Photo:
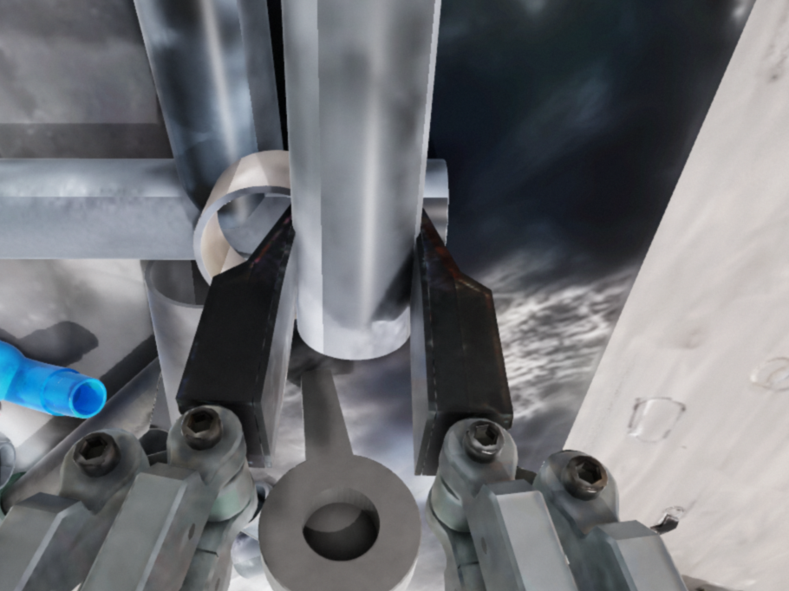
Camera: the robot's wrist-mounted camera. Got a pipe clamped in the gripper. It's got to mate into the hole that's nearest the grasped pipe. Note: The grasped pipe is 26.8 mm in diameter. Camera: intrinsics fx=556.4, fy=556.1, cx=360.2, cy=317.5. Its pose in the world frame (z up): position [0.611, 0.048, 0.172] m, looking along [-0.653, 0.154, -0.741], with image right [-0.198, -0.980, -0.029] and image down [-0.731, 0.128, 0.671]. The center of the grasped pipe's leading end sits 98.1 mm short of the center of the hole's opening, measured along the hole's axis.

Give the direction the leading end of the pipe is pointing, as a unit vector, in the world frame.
[-0.97, 0.22, 0.14]
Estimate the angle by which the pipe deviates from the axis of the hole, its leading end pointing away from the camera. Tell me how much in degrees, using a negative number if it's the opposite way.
-8
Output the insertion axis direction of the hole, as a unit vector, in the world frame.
[-0.97, 0.25, 0.00]
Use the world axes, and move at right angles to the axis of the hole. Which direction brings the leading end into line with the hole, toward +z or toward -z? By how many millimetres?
1.8 mm -z
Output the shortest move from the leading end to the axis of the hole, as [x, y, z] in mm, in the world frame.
[0.1, 0.3, -1.8]
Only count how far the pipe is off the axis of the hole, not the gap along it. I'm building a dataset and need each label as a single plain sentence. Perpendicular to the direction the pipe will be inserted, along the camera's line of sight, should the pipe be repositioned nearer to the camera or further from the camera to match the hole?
It should be repositioned further from the camera.
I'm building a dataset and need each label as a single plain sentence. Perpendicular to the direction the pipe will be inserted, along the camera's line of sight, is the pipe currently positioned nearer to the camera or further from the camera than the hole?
It is positioned nearer to the camera.
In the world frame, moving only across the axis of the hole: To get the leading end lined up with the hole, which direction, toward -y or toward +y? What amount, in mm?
0.3 mm +y
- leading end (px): [354, 325]
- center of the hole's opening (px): [340, 522]
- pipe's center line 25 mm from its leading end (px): [356, 228]
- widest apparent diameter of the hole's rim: 78 px
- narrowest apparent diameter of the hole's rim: 73 px
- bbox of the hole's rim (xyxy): [301, 487, 379, 561]
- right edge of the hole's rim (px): [379, 524]
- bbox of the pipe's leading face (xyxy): [297, 295, 411, 360]
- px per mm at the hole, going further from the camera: 2.6
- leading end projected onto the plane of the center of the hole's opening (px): [341, 527]
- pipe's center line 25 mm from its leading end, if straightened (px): [360, 236]
